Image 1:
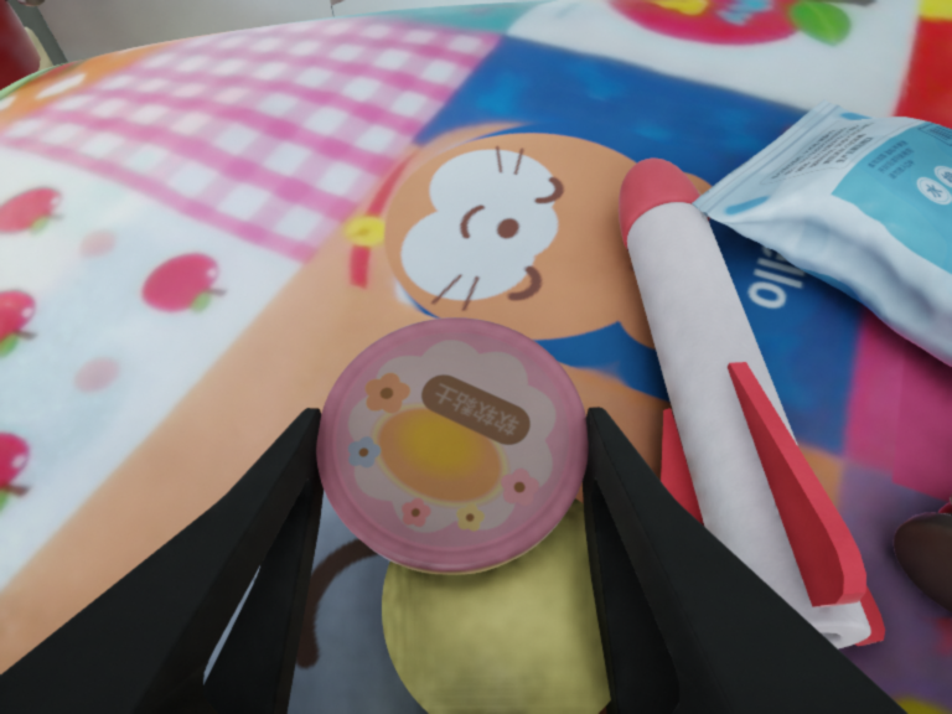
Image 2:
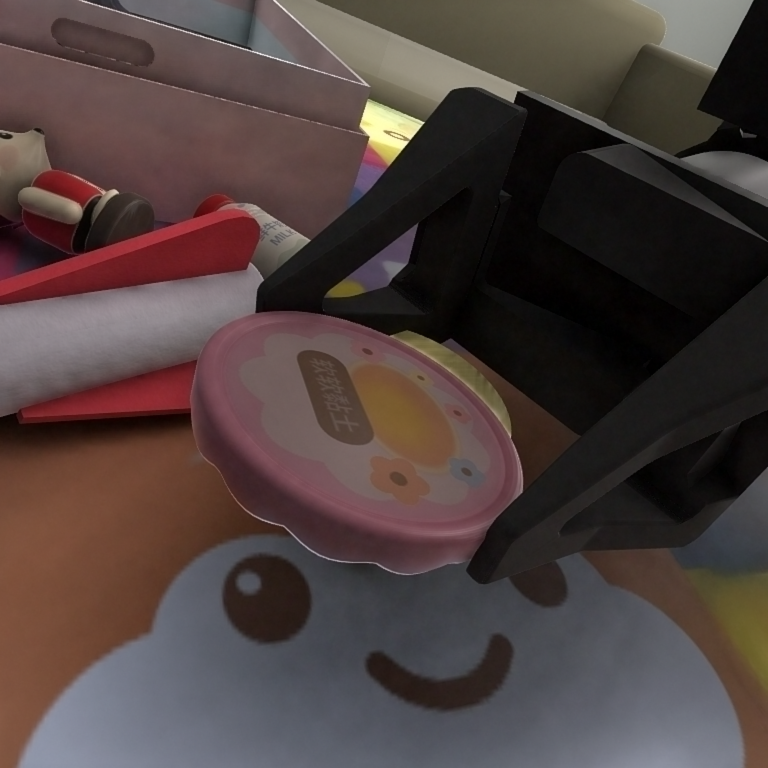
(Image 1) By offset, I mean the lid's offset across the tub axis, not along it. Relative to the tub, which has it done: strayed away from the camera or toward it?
away
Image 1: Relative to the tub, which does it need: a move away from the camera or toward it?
toward
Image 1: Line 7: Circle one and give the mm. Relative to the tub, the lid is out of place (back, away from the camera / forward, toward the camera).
Back, away from the camera, 31.2 mm
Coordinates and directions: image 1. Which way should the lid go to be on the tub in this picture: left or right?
right
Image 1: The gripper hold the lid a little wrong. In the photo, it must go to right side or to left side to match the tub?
Right side
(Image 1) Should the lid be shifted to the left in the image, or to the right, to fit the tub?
It should be shifted to the right.
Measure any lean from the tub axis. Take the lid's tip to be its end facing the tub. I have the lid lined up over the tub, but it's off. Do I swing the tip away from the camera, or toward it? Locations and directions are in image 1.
Toward the camera.
